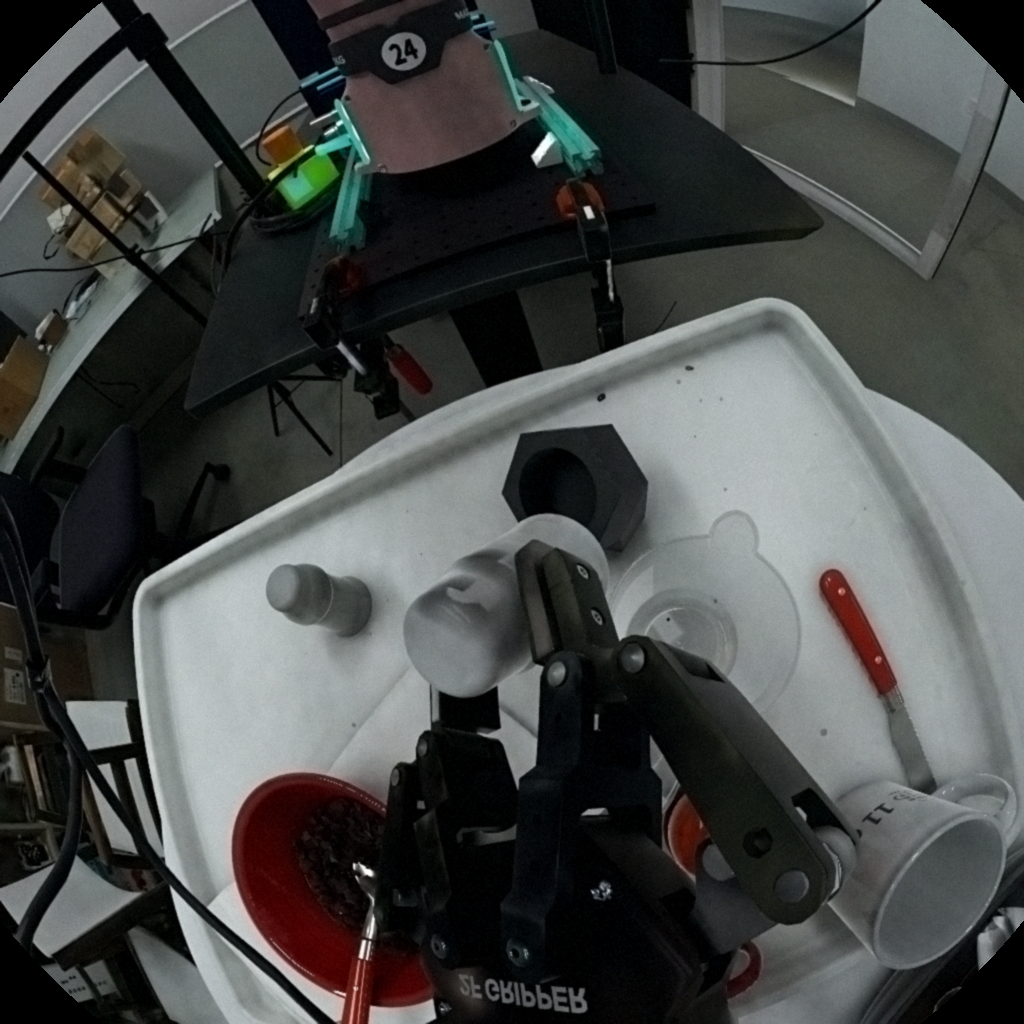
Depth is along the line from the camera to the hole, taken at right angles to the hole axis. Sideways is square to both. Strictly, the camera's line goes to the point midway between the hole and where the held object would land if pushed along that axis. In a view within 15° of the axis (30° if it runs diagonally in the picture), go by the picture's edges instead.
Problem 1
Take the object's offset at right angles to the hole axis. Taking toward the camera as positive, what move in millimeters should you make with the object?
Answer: -18.4 mm
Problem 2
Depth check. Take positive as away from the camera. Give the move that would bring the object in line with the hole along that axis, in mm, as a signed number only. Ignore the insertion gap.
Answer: +18.4
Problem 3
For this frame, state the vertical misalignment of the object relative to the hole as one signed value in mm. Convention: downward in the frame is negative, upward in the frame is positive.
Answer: -29.6 mm
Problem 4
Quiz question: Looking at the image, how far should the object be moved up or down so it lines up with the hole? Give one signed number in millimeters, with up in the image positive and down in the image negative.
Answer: +29.6 mm
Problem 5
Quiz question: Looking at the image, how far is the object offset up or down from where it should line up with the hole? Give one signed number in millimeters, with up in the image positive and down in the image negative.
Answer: -29.6 mm
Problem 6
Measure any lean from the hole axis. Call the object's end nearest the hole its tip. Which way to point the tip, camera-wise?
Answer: Toward the camera.
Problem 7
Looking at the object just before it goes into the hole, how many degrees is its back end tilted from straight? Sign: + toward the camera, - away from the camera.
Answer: +10°
